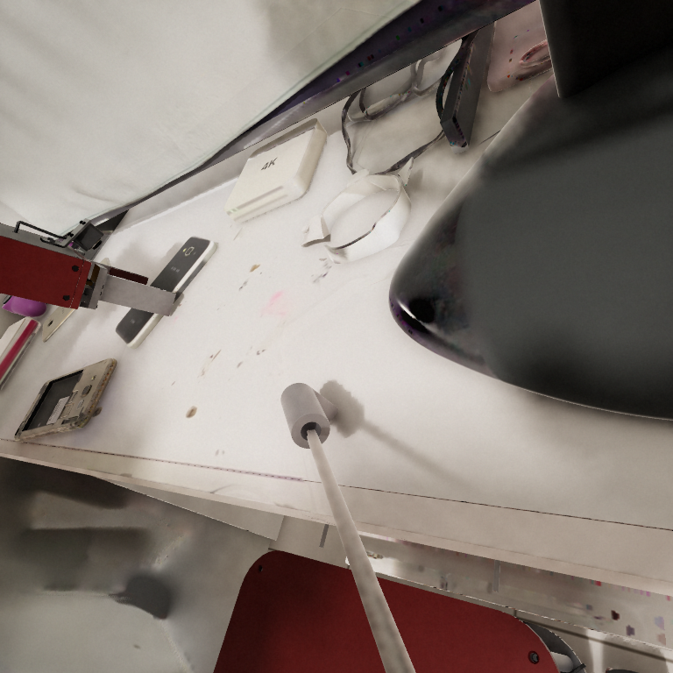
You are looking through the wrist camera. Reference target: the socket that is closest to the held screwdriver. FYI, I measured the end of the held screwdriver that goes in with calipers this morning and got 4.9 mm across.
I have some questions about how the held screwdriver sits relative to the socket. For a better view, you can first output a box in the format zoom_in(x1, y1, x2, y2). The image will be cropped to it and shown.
zoom_in(260, 390, 360, 490)
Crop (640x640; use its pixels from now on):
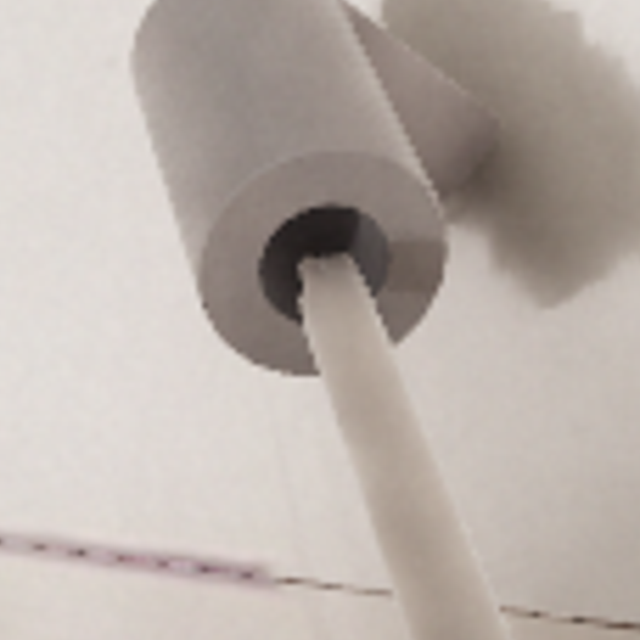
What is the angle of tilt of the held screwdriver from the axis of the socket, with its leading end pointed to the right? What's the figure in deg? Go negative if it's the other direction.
0.4
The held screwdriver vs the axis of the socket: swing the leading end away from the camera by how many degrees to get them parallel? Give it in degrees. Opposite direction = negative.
-10.2
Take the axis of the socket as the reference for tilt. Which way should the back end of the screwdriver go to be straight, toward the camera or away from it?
Away from the camera, by 10.2°.
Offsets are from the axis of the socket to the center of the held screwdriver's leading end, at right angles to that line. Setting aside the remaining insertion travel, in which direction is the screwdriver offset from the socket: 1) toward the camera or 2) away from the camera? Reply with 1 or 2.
1
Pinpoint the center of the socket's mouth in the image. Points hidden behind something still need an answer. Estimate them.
(324, 265)
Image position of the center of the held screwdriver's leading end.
(318, 261)
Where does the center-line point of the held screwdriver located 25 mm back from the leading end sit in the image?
(370, 401)
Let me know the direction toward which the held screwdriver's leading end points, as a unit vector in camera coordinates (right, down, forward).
[-0.19, -0.13, 0.97]
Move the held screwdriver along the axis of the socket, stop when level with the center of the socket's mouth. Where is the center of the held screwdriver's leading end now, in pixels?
(310, 240)
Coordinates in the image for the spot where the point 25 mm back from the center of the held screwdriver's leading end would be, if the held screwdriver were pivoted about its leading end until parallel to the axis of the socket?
(397, 459)
